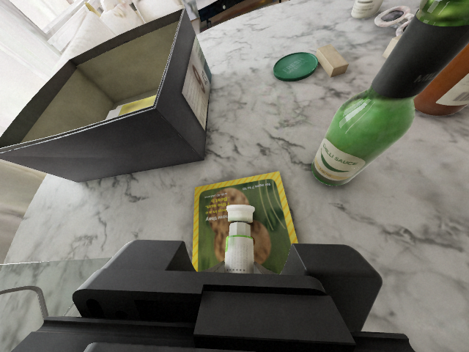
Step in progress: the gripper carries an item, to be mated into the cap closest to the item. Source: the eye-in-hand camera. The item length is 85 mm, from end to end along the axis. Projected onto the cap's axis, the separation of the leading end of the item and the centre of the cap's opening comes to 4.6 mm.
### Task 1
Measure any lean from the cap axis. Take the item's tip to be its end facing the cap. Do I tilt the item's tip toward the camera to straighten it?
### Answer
Yes.

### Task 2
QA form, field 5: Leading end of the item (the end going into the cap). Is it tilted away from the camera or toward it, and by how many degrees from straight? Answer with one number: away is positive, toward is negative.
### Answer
16°

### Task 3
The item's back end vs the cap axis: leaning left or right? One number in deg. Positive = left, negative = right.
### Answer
-1

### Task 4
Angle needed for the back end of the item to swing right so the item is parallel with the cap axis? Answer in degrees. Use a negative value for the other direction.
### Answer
-1

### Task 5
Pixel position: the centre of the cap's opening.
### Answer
(240, 221)

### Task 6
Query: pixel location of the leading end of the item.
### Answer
(239, 225)

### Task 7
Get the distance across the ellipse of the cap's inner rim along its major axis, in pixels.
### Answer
21 px

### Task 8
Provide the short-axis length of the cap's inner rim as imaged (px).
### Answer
2 px

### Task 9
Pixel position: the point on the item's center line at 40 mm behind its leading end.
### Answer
(239, 267)

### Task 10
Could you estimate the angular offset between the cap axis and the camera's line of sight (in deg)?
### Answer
85 degrees

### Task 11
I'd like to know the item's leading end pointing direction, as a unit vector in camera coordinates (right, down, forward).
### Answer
[0.04, -0.78, 0.62]

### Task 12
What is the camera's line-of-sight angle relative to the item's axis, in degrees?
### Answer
71 degrees

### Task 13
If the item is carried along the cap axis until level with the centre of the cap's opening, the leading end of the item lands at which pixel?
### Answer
(239, 221)
